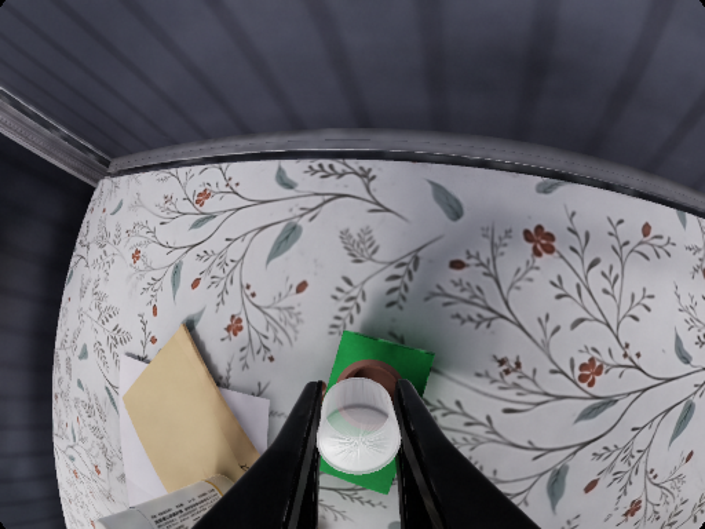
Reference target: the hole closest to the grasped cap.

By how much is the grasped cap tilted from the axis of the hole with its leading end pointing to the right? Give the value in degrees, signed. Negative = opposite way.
-16
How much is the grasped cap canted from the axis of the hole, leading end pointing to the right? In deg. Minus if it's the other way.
-16
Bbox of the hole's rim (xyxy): [340, 365, 400, 424]
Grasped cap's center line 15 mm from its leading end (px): (358, 427)
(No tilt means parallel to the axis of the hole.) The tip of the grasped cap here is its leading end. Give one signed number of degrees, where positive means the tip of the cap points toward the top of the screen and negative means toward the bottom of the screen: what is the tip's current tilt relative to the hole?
12
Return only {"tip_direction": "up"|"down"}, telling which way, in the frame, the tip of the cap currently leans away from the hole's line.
{"tip_direction": "up"}
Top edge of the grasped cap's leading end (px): (357, 377)
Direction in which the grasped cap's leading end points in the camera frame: [0.00, 0.05, 1.00]
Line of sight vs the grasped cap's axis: 25°
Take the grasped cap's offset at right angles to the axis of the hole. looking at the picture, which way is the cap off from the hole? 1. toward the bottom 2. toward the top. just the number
1
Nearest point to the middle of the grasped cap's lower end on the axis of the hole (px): (358, 403)
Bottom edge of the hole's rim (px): (369, 424)
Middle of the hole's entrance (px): (369, 395)
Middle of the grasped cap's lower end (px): (357, 409)
